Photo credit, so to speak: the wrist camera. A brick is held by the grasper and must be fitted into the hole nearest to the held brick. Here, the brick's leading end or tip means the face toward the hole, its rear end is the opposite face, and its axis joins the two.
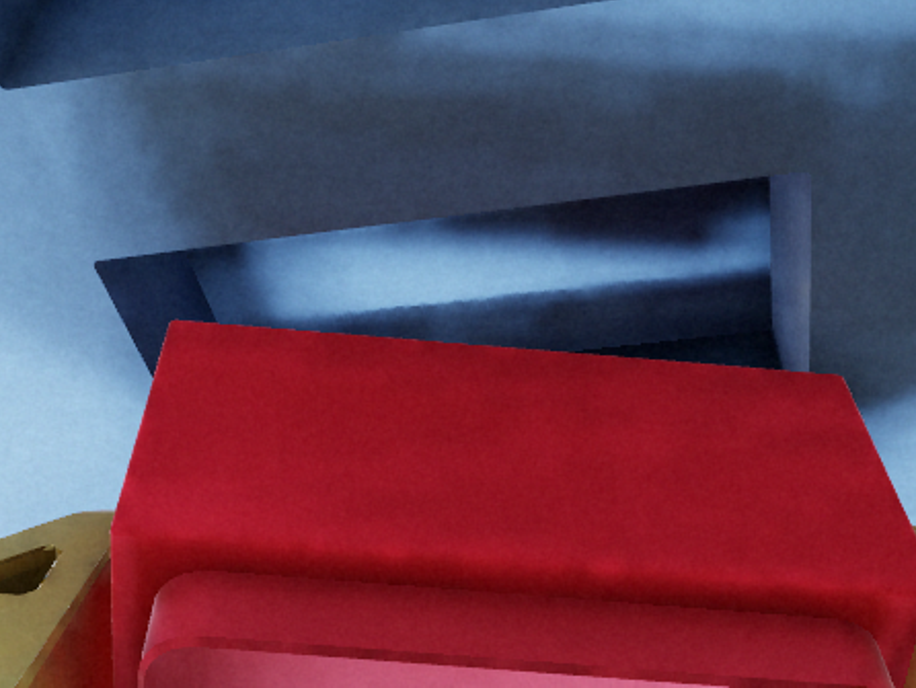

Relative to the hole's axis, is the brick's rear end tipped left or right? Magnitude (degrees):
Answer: right, 1°
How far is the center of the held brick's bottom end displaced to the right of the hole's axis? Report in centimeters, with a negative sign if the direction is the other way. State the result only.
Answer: 0.02
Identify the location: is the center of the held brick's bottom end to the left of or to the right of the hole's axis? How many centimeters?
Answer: right, 0.02 cm
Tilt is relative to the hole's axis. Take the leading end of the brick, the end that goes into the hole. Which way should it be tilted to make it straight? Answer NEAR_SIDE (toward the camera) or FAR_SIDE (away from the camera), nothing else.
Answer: NEAR_SIDE
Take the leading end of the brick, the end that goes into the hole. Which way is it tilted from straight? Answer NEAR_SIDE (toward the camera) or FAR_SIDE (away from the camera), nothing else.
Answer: FAR_SIDE
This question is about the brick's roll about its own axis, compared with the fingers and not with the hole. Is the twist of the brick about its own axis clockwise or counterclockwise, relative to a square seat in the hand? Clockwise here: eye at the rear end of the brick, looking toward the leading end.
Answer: clockwise
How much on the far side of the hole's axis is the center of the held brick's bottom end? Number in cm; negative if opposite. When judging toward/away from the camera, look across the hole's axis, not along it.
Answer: 0.67
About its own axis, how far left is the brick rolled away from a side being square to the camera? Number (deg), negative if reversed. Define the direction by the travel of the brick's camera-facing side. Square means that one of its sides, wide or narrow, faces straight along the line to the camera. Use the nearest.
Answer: -10
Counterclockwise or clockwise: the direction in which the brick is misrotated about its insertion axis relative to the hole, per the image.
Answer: clockwise
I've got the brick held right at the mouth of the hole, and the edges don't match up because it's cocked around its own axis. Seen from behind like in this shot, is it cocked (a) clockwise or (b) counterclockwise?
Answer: a
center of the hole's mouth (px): (475, 371)
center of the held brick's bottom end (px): (482, 511)
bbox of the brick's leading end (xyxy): [166, 317, 844, 674]
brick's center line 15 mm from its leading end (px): (492, 684)
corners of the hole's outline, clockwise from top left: (91, 261), (811, 170), (808, 466), (227, 519)
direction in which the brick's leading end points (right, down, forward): [0.02, -0.46, 0.89]
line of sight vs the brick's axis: 46°
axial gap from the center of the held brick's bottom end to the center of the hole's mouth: 0.79 cm
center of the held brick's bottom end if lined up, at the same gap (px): (478, 460)
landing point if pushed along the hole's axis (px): (479, 423)
